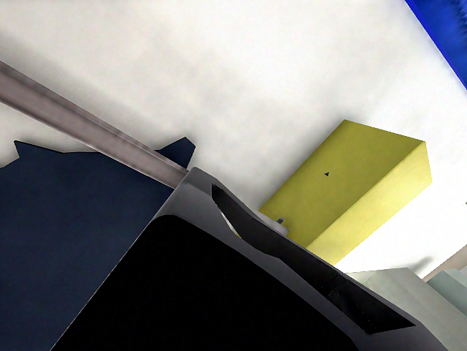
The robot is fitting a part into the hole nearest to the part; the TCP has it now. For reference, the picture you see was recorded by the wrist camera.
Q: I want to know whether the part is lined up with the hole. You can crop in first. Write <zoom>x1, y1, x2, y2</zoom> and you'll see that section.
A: <zoom>240, 180, 340, 280</zoom>
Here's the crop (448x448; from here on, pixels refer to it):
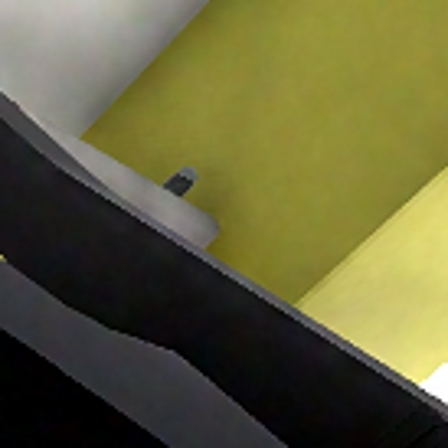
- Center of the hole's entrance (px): (164, 198)
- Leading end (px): (196, 248)
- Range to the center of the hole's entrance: 13.5 cm
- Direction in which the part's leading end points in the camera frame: [0.73, 0.49, 0.49]
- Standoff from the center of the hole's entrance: 0.3 mm
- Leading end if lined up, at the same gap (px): (162, 198)
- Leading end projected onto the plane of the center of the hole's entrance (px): (197, 248)
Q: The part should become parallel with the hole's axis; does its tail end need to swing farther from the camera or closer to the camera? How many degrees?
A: 4 degrees closer
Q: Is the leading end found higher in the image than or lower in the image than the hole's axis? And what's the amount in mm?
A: 4.6 mm lower
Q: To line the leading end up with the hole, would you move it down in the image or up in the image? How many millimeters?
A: 4.6 mm up
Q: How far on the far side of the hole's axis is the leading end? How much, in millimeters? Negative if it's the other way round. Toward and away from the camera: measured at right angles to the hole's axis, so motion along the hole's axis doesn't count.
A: -9.2
